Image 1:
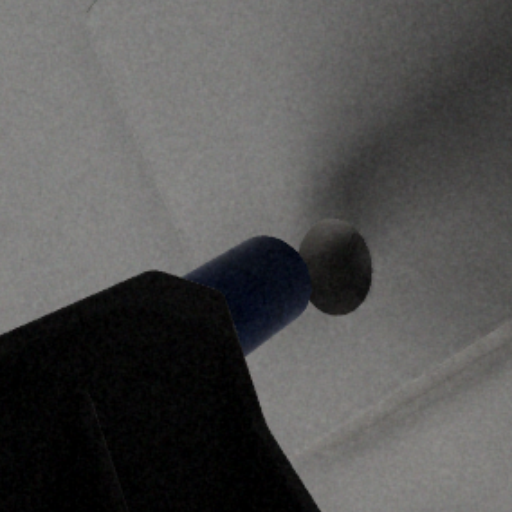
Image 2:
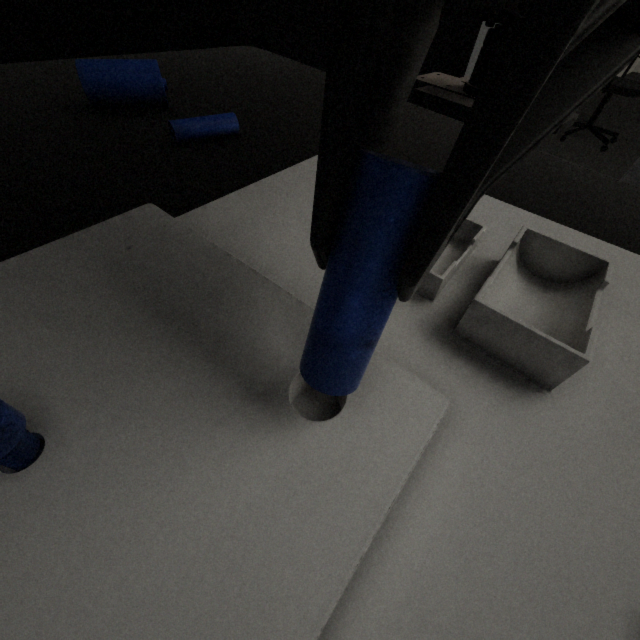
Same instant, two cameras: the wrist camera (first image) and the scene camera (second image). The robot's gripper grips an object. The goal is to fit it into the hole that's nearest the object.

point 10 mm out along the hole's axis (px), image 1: [295, 271]
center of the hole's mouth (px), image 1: [333, 267]
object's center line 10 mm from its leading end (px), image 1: [240, 299]
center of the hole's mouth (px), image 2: [318, 392]
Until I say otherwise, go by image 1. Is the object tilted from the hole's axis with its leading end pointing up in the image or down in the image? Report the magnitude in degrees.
up, 15.2°
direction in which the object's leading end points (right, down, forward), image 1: [0.51, -0.28, 0.81]
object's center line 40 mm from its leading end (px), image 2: [384, 214]
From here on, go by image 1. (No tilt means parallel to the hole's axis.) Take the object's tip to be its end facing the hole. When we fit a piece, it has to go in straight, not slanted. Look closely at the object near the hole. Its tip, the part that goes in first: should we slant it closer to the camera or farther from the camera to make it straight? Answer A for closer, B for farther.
A
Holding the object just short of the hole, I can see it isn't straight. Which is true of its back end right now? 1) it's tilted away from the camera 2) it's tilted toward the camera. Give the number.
2
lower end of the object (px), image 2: [329, 373]
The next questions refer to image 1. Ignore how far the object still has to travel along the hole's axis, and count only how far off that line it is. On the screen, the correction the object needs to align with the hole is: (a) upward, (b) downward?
(a) upward
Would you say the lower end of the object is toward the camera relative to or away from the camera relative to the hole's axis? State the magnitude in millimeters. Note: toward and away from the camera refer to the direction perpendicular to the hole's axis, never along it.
away, 2.2 mm
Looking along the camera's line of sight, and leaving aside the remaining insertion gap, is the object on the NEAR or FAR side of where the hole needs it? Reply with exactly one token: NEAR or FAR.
FAR
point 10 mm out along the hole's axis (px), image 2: [320, 375]
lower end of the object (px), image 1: [270, 279]
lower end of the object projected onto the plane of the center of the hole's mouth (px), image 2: [324, 397]
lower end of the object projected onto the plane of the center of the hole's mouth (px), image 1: [323, 273]
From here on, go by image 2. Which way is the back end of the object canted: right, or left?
It's canted right.
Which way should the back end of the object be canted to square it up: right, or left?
It should be canted left.
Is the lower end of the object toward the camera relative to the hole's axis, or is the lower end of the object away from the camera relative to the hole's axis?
toward
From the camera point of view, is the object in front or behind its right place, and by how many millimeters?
In front, 1.3 mm
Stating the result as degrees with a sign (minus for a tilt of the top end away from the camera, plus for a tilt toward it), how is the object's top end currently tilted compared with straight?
-17.4°
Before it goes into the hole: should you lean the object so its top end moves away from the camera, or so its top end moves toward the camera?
toward
